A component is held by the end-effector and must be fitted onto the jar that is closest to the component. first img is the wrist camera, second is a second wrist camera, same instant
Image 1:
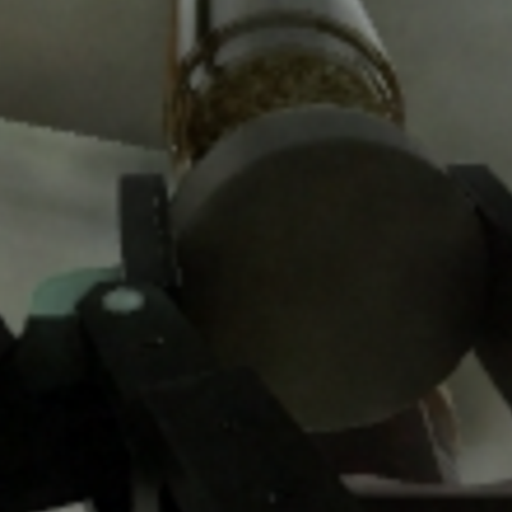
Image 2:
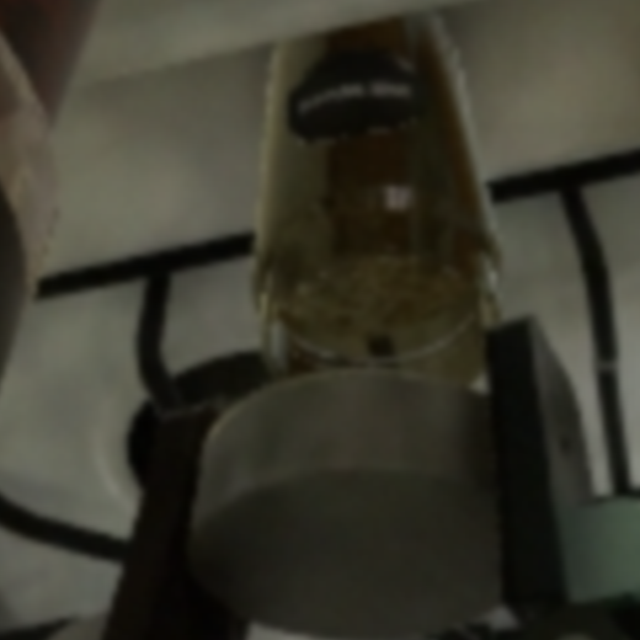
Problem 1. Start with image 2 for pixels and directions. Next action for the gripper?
Swing the component's back end 5° to the right and 5° nearer to the camera, pivoting on its leading end. Move the component 3.1 mm to the right and 3.0 mm further from the camera. Then push it straight on.
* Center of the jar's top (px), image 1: (287, 154)
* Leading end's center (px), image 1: (310, 248)
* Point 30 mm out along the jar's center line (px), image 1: (302, 241)
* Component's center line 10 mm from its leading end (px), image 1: (325, 280)
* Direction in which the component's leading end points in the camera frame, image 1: [0.01, -0.28, 0.96]
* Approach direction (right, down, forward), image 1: [0.11, -0.33, 0.94]
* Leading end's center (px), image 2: (369, 465)
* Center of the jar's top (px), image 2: (383, 340)
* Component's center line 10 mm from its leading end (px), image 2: (366, 538)
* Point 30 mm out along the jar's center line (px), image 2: (395, 511)
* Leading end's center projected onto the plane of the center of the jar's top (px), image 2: (363, 328)
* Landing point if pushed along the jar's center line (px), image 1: (296, 175)

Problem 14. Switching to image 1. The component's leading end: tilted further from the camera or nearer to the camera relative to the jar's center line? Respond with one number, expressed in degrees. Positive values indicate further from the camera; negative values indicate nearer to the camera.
2
